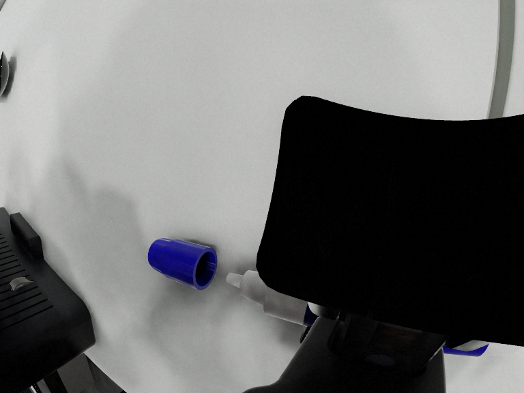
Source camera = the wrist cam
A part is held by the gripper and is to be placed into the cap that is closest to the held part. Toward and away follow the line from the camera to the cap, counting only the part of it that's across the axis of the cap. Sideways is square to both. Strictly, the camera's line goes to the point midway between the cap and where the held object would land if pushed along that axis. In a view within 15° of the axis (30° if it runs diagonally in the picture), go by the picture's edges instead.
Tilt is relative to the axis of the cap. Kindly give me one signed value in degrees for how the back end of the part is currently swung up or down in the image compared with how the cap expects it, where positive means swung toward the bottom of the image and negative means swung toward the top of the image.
+2°
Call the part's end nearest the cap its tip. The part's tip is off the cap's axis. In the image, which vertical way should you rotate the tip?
Down
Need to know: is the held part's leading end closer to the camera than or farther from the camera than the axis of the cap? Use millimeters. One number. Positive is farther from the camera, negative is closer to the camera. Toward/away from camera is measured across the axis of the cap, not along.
-1.7
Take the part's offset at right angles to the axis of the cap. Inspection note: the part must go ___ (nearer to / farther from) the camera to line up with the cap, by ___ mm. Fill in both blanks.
Farther from, 1.7 mm
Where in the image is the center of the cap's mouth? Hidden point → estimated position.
[205, 269]
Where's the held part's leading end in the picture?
[228, 277]
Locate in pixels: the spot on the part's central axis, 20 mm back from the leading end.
[277, 292]
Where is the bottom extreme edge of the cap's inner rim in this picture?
[200, 286]
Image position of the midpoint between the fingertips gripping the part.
[374, 306]
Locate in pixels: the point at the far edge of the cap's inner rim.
[213, 271]
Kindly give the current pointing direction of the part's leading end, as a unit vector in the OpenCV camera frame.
[-0.91, -0.17, 0.37]
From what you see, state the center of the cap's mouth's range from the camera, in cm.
11.2 cm
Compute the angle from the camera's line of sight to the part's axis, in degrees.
66°
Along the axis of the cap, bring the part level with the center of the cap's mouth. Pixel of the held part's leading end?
[203, 269]
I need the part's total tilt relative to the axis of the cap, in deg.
2°
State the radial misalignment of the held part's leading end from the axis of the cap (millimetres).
1.8 mm
